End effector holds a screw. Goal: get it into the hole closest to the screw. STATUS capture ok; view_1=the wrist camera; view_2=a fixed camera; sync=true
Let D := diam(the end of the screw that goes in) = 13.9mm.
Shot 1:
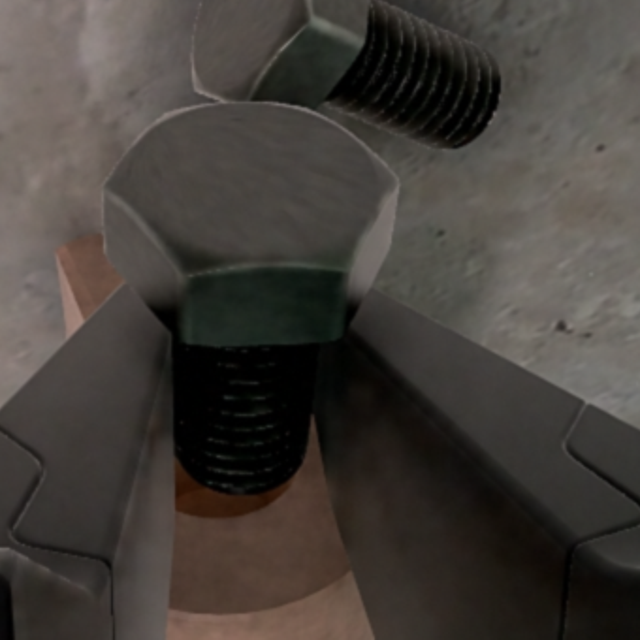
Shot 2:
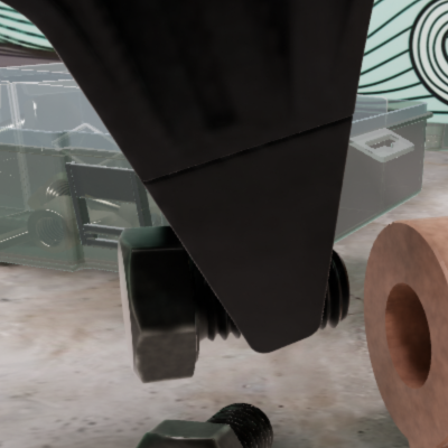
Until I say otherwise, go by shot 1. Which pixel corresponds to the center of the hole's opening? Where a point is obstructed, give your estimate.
(215, 443)
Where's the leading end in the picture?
(239, 443)
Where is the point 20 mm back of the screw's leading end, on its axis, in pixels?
(247, 295)
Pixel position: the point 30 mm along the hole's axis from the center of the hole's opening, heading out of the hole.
(206, 238)
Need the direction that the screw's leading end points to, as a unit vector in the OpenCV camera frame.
[0.02, 0.82, 0.57]
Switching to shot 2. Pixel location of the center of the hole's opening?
(407, 336)
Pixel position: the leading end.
(339, 287)
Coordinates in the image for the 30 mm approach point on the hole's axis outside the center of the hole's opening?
(240, 362)
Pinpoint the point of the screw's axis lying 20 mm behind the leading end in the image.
(218, 297)
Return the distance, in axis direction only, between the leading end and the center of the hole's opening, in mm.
12.2
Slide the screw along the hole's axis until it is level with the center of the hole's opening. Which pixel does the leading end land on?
(403, 279)
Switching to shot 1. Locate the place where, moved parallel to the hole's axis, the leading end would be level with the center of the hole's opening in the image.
(241, 521)
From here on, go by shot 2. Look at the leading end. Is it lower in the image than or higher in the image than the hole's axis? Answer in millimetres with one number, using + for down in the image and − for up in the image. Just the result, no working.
-10.1
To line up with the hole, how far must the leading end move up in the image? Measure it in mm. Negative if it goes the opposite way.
-10.1
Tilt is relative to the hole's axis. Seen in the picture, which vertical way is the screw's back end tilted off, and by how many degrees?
Up, 2°
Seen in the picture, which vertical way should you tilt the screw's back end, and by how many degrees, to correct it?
Down, 2°
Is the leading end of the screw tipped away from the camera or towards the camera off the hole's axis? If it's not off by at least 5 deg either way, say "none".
none
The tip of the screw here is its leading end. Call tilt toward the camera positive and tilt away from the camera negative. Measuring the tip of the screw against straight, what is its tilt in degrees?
+2°
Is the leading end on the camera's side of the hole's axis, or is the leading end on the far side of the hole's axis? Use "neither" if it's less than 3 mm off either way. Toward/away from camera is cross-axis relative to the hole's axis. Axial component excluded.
neither
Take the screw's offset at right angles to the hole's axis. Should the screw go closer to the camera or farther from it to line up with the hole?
Farther
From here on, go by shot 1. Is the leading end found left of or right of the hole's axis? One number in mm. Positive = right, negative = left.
+2.5
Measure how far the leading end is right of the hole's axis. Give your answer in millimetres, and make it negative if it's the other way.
+2.5
